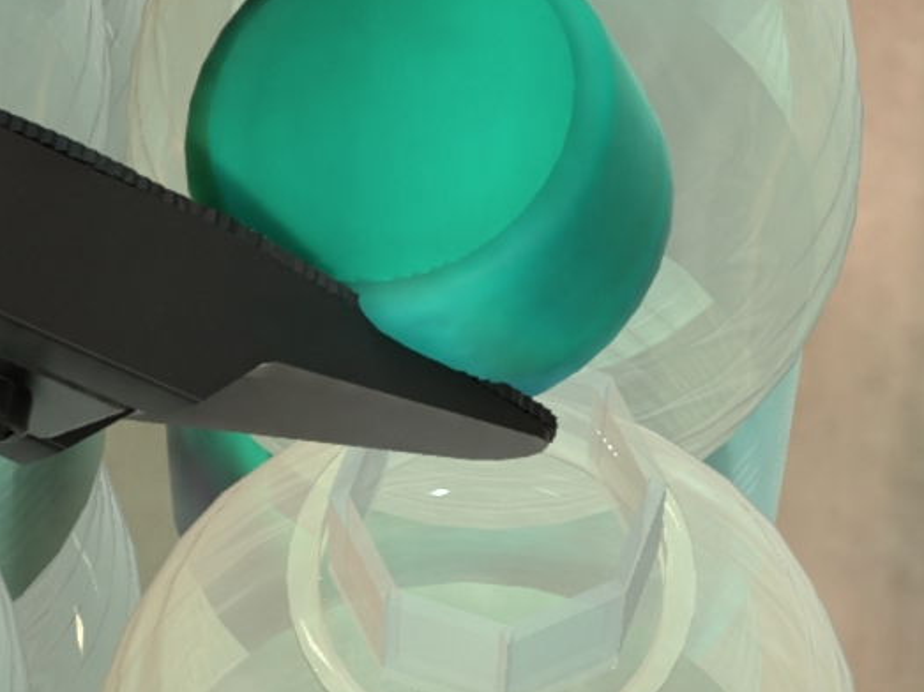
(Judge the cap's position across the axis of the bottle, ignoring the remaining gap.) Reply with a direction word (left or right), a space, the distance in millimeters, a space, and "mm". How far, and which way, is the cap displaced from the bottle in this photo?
left 3.8 mm

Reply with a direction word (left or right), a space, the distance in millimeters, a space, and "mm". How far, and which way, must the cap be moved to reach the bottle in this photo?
right 3.8 mm

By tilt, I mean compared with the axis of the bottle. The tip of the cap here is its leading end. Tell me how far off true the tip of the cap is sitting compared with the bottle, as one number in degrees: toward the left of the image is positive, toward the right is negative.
-17.2°

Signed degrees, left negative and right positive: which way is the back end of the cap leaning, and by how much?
-17.2°

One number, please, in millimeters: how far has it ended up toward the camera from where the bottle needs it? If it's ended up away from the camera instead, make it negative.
-3.5 mm

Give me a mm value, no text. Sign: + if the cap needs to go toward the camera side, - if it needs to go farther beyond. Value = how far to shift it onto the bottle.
3.5

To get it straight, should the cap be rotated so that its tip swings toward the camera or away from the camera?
Toward the camera

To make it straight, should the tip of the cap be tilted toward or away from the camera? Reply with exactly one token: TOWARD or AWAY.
TOWARD

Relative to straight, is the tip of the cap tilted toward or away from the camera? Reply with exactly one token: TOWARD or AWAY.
AWAY
